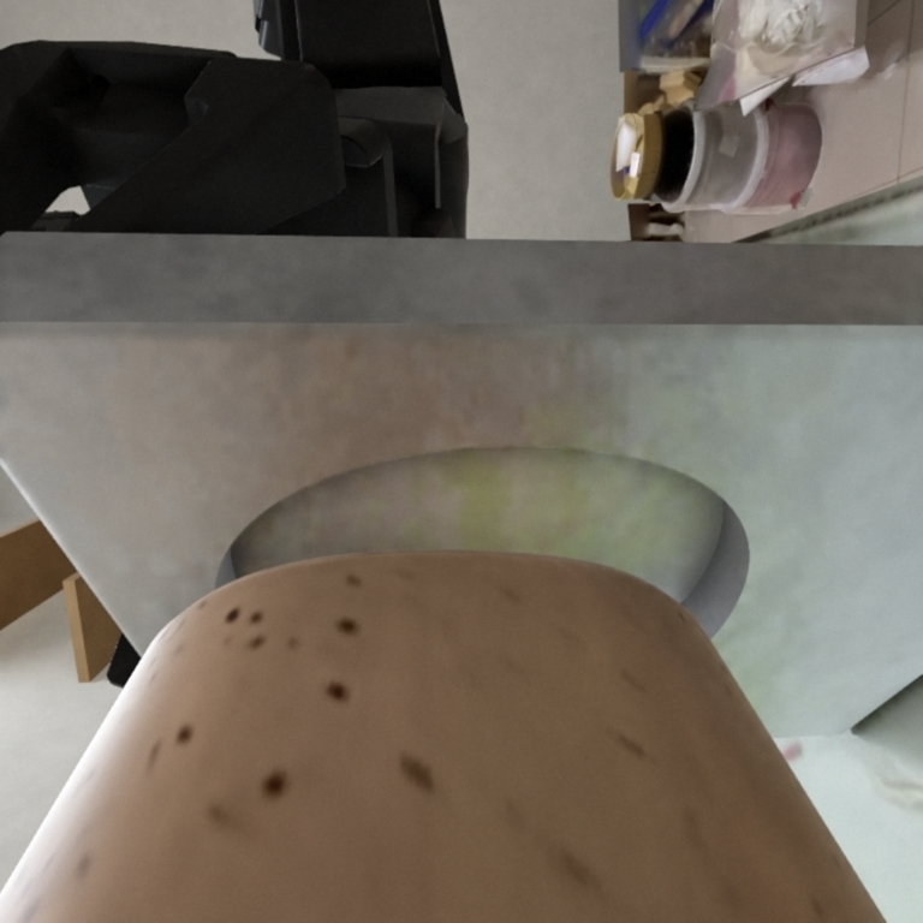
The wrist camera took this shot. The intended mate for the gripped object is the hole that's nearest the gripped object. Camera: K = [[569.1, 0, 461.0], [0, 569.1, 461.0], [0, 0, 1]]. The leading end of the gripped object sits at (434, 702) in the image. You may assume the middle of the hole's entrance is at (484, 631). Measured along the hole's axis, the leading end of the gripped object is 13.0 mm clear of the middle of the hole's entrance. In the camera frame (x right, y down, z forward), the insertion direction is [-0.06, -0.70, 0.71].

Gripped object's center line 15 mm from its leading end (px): (436, 818)
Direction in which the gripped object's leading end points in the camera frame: [-0.05, -0.68, 0.73]
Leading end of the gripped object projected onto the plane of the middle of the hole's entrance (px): (432, 622)
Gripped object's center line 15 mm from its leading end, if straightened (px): (438, 819)
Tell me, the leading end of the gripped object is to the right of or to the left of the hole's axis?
Left
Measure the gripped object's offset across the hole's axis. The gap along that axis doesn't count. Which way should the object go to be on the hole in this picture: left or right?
right
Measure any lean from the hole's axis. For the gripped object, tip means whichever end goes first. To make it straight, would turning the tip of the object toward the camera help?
Yes
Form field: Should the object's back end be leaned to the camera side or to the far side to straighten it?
The back end should be leaned 2° to the far side.
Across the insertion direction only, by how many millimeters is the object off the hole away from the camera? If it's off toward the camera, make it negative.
-4.0 mm
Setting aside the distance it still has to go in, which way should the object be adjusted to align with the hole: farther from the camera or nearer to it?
Farther
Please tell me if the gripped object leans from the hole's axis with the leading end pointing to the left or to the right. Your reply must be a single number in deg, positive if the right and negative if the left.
1
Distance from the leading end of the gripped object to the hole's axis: 9.5 mm
